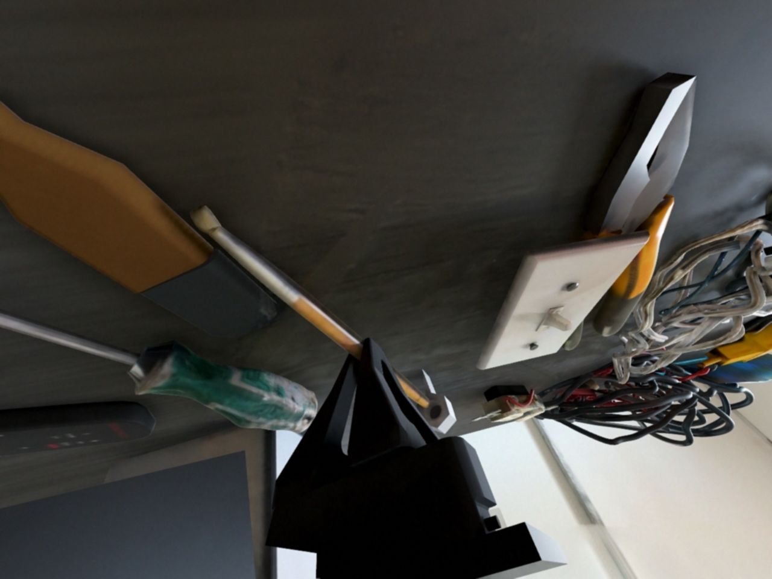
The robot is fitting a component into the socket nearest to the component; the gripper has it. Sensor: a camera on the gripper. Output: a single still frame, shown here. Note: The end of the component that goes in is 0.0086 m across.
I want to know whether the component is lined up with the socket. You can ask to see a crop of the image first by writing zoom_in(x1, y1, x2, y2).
zoom_in(380, 350, 480, 450)
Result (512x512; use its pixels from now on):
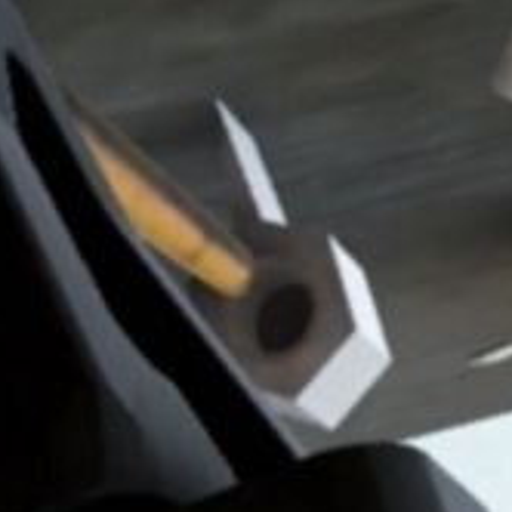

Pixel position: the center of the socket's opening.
(268, 304)

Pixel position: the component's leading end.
(238, 275)

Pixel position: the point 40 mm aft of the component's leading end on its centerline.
(126, 183)

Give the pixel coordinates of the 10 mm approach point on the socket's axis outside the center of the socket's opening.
(250, 287)

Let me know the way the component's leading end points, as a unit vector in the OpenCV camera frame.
[0.50, 0.60, 0.62]

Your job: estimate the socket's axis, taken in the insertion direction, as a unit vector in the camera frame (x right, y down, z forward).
[0.42, 0.58, 0.70]

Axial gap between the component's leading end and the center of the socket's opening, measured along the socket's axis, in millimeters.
1.9 mm

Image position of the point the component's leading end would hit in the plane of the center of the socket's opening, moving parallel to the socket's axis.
(242, 278)

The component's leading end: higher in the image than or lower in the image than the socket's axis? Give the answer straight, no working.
higher

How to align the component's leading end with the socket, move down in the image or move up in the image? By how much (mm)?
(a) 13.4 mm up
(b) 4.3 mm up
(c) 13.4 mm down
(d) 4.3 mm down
d

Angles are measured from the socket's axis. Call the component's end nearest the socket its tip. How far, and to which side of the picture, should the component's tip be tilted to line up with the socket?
5° to the left

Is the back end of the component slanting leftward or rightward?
It slants leftward.

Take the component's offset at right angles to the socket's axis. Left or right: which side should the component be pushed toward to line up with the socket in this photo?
right

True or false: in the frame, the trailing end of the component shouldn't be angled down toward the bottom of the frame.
False
